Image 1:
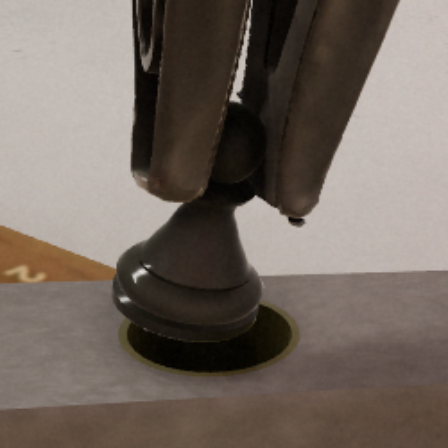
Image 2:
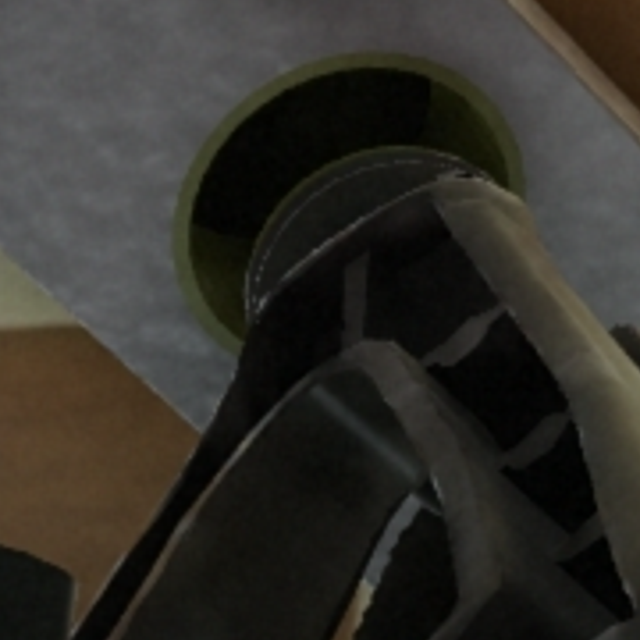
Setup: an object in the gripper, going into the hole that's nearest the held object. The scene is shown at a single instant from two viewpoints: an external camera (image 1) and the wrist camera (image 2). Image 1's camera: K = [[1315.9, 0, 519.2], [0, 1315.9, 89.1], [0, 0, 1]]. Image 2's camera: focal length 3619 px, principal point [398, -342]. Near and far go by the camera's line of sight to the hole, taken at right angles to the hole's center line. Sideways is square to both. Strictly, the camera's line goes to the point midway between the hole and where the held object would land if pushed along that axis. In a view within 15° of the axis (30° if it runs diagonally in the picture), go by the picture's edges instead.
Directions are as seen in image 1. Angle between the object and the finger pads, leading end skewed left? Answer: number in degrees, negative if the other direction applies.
1
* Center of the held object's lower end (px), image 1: [184, 305]
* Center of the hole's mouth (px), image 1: [210, 332]
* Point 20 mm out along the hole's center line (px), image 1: [219, 161]
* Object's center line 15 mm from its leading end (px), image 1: [215, 181]
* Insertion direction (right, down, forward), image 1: [-0.11, 0.95, 0.29]
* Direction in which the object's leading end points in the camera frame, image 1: [-0.29, 0.92, 0.27]
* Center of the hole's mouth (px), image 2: [351, 218]
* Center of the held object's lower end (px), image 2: [390, 287]
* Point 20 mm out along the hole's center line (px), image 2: [463, 414]
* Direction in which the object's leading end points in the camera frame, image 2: [-0.20, -0.18, 0.96]
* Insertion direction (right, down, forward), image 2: [-0.28, -0.33, 0.90]
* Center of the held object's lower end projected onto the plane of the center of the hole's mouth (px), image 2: [374, 260]
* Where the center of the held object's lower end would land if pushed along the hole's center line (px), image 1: [182, 330]
